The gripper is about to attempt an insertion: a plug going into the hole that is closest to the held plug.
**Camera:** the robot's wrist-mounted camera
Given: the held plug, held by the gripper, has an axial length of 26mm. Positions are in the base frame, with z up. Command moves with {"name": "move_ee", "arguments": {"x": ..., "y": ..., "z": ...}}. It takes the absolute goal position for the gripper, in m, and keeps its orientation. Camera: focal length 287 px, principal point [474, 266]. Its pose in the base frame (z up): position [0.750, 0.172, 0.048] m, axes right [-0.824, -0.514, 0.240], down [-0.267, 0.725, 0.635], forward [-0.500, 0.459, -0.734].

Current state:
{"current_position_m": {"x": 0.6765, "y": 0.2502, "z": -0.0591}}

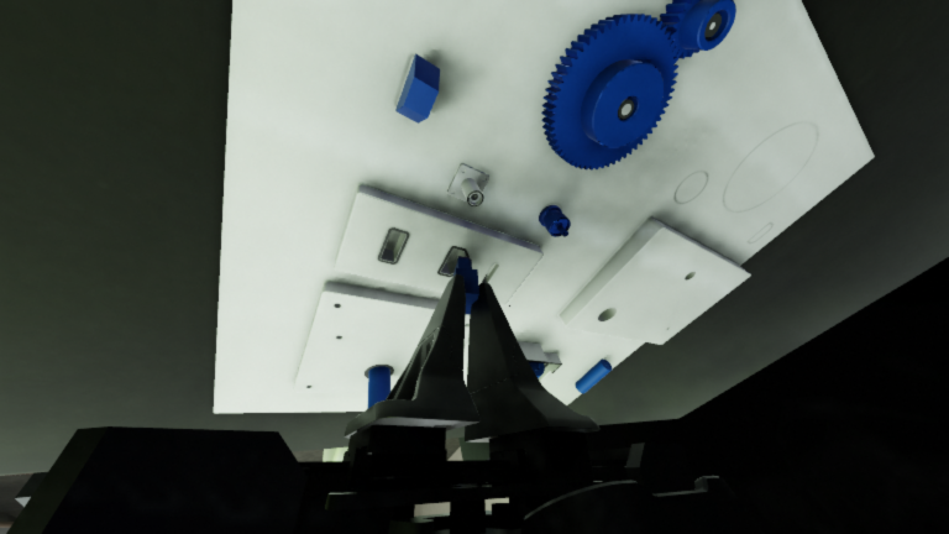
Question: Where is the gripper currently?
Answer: {"x": 0.6765, "y": 0.2502, "z": -0.0591}
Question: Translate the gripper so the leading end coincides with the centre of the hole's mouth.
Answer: {"name": "move_ee", "arguments": {"x": 0.6799, "y": 0.2525, "z": -0.0636}}
